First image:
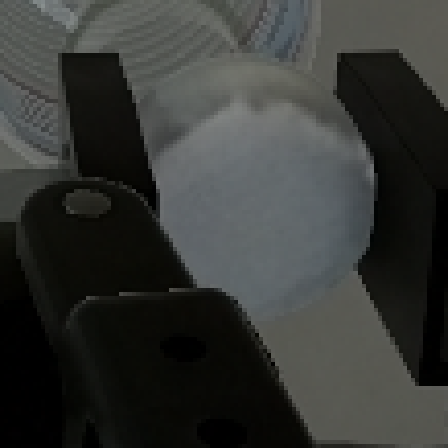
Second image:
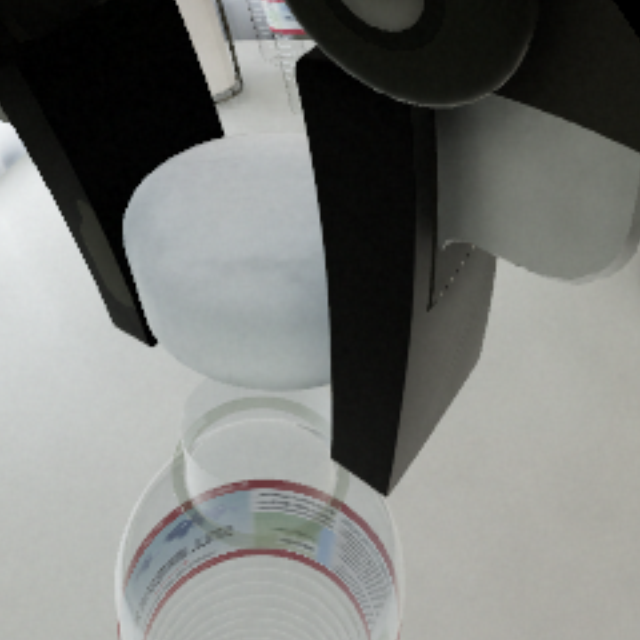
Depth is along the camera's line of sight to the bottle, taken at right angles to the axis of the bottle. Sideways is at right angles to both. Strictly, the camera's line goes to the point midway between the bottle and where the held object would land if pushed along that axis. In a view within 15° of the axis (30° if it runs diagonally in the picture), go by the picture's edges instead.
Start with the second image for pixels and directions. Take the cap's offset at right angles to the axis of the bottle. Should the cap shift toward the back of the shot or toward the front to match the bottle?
Toward the back
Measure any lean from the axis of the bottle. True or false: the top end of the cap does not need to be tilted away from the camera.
False
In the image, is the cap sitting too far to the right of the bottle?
Yes
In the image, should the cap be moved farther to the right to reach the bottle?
No
